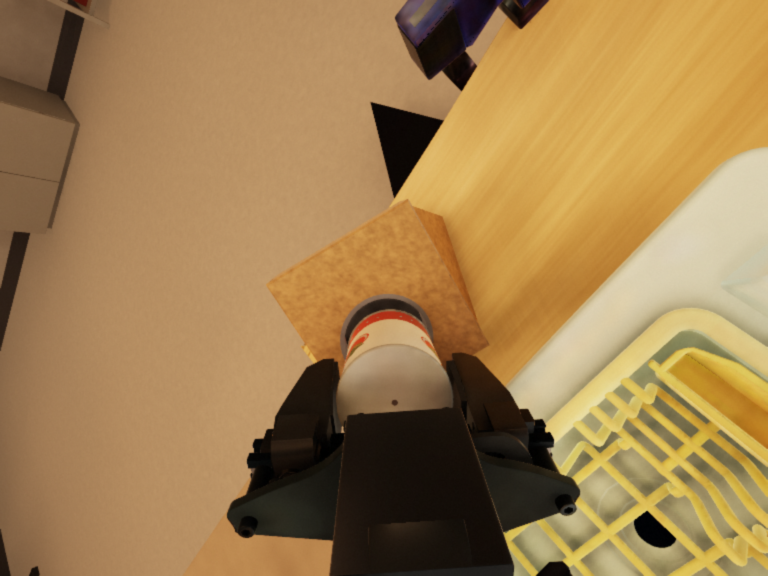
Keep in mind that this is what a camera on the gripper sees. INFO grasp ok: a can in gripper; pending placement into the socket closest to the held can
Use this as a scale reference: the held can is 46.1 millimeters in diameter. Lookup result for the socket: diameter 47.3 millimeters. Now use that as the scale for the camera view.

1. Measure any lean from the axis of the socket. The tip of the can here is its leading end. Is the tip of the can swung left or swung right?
It's swung right.
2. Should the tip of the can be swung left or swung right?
It should be swung left.
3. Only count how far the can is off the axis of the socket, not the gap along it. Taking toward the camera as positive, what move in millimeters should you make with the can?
3 mm
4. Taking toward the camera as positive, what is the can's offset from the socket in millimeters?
-3 mm
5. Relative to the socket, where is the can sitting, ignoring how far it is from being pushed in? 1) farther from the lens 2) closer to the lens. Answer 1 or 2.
1
